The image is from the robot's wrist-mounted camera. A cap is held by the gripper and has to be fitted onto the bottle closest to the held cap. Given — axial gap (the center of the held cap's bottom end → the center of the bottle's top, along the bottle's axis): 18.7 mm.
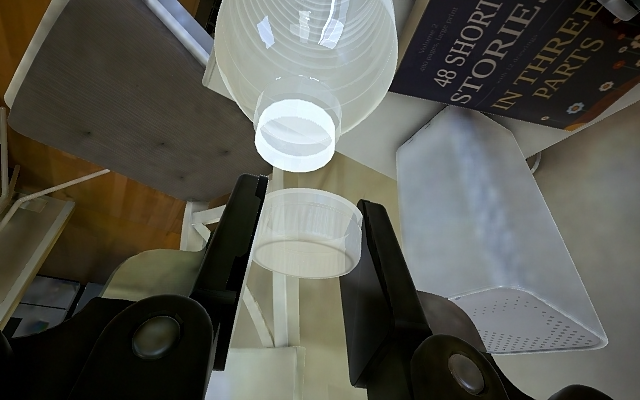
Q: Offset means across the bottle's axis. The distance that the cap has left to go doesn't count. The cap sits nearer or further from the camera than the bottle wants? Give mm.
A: Further, 5.5 mm.
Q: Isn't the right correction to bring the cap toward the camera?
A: Yes
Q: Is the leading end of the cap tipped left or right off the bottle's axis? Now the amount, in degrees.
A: Right, 1°
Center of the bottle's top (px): x=294, y=147
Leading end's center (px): x=308, y=219
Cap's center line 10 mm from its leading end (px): x=304, y=256
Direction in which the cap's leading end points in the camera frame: [0.08, -0.83, 0.54]
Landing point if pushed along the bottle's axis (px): x=313, y=163
